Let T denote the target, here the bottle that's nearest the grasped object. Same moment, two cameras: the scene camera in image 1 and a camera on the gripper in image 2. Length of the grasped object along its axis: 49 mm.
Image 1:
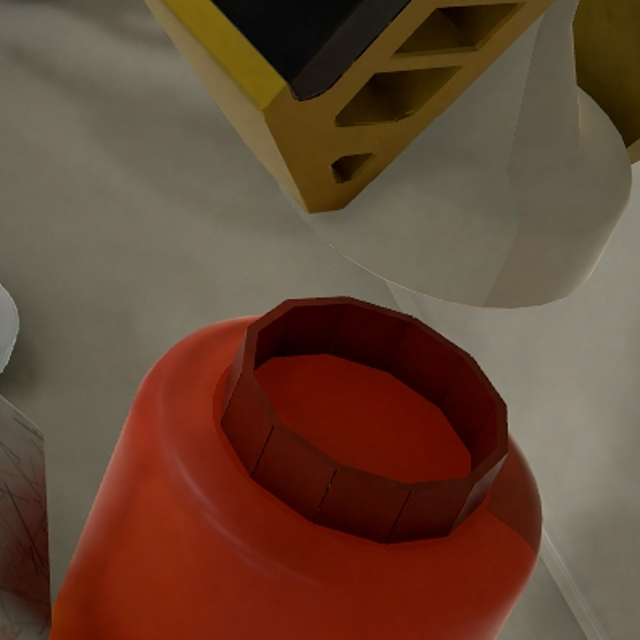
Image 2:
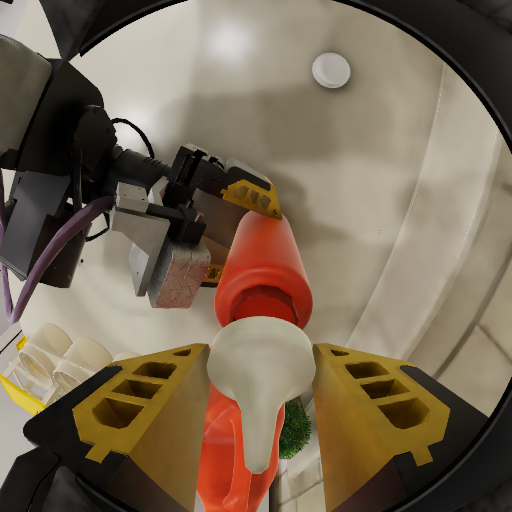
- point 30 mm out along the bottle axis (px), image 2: (263, 368)
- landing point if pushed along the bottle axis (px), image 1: (353, 364)
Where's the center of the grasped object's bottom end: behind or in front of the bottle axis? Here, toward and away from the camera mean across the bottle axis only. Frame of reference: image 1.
behind
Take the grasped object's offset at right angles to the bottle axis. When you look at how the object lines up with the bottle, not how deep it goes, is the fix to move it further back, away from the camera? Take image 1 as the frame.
No
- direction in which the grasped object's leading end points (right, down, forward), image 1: [-0.31, 0.76, 0.57]
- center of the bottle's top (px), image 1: (378, 388)
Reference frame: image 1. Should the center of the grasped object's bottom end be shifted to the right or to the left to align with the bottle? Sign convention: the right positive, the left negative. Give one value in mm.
+4
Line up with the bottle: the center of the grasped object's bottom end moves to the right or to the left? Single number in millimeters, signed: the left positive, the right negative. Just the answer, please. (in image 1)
-4
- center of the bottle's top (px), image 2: (263, 323)
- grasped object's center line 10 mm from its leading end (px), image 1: (462, 129)
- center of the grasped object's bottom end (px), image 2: (261, 354)
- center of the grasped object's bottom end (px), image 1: (431, 198)
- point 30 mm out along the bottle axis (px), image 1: (471, 195)
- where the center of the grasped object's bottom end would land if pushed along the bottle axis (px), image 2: (262, 316)
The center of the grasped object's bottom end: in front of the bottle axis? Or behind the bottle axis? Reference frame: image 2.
in front
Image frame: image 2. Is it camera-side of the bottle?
Yes.
